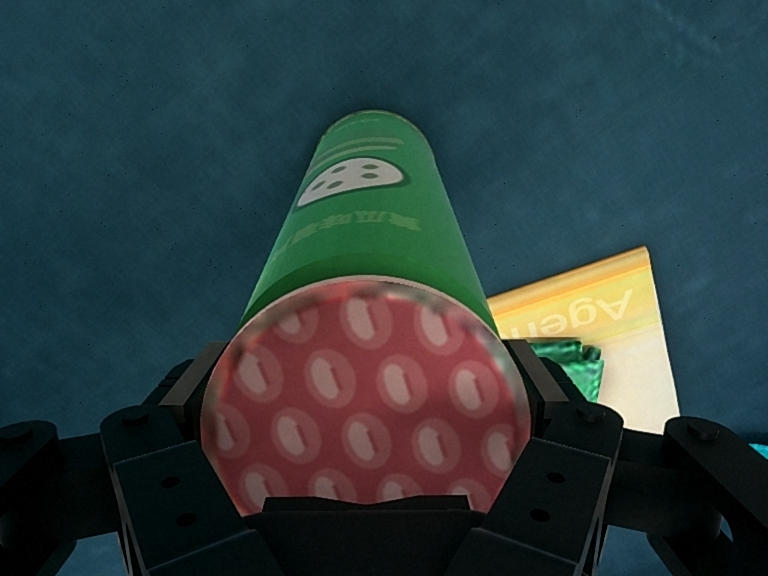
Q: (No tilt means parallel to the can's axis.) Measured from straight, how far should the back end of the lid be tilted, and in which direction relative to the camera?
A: 10°, away from the camera
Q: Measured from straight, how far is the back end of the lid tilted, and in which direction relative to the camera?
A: 10°, toward the camera
